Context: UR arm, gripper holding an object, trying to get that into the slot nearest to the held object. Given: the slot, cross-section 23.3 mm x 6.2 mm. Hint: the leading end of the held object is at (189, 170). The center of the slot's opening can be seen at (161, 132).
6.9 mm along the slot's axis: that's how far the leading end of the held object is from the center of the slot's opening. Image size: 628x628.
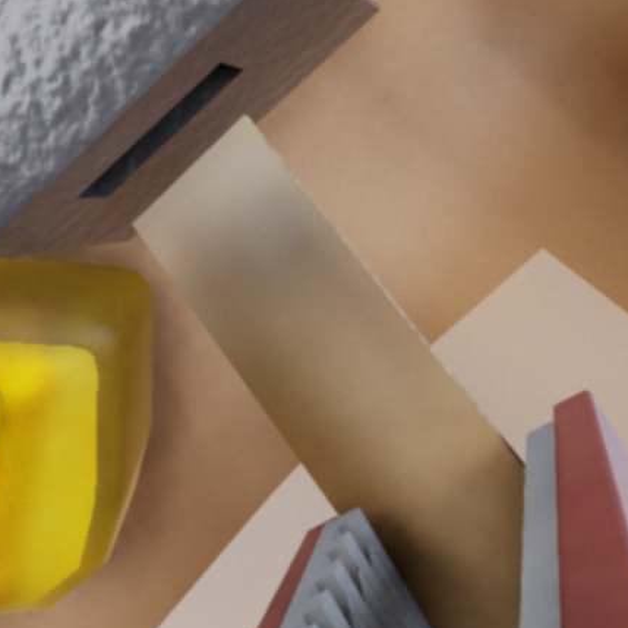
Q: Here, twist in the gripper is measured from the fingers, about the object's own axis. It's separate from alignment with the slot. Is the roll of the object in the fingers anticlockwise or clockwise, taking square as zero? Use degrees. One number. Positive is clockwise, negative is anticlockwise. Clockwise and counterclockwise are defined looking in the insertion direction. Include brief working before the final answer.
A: Across its leading end, its midline runs from (134, 223) to (245, 115)
Square in the fingers, that would run from (133, 223) to (246, 115)
So it's rolled about 1° anticlockwise
Answer: -1
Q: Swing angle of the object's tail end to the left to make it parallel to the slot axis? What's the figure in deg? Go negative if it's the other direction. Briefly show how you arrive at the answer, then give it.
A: Leading end at (189, 170)
50 mm back along its center line: (495, 577)
If it were straight, that would be at (489, 583)
The difference has a component of 7.6 px to the right
At about 11.11 px/mm, that's 7.6 / 11.11 = 0.7 mm
Its tail end leans asin(0.7 / 50) = 1° that way, so its leading end points to the left
Answer: +1
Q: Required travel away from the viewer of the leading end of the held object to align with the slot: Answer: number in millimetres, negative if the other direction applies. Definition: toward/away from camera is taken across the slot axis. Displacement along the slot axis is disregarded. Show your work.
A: Leading end at (189, 170), slot at (161, 132)
Gap along the axis ≈ 6.9 mm
Pushed straight in, it lands at (154, 123)
Its miss has a component of 11.7 px toward the viewer
Scale that way ≈ 3.2 px/mm
Offset = 11.7 / 3.2 = 3.7 mm
Answer: +3.7
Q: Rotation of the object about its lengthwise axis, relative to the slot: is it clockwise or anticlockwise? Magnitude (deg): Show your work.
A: Across its leading end, its midline runs from (134, 223) to (245, 115)
Matched to the slot, that would run from (132, 223) to (247, 115)
So it's rolled about 2° anticlockwise
Answer: 2 degrees anticlockwise
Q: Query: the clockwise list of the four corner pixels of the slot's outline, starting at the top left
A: (76, 198), (220, 62), (243, 69), (107, 196)
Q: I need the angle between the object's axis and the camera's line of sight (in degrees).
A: 72
